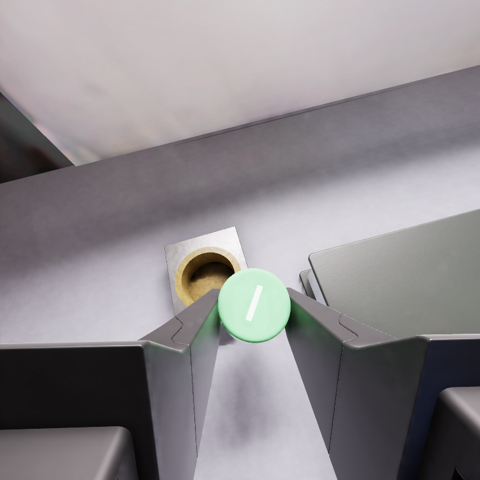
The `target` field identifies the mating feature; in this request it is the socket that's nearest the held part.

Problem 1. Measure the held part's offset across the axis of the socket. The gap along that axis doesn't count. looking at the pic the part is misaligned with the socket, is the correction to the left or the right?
to the left
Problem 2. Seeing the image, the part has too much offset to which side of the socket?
The right
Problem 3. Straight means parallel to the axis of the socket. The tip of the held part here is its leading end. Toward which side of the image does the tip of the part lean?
Left
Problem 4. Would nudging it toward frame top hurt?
No
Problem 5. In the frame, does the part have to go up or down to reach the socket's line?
It has to go up in the frame.
